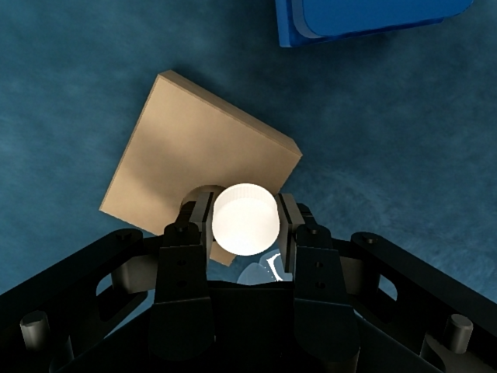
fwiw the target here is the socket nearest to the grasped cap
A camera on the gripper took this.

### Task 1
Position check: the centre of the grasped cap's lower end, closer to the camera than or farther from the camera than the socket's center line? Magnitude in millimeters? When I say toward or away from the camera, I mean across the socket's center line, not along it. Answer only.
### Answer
5.3 mm closer

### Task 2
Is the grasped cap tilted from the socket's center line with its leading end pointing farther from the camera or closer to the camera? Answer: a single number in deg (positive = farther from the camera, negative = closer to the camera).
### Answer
-2

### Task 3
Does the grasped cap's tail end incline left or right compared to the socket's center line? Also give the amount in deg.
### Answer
0°

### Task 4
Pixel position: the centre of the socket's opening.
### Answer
(211, 214)

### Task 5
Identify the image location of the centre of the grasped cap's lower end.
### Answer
(245, 212)

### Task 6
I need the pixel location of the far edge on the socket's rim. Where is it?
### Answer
(211, 241)

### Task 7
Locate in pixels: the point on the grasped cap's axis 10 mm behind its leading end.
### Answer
(245, 223)

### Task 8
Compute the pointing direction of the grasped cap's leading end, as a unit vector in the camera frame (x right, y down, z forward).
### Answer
[-0.03, -0.44, 0.90]

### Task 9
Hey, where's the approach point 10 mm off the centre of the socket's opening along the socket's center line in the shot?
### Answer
(210, 224)

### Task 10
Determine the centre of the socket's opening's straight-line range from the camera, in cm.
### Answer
16.6 cm

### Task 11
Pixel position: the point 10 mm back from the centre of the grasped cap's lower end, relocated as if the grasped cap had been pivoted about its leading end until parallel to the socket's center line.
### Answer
(245, 222)

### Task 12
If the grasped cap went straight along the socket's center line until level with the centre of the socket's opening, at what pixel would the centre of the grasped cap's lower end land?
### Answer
(245, 206)
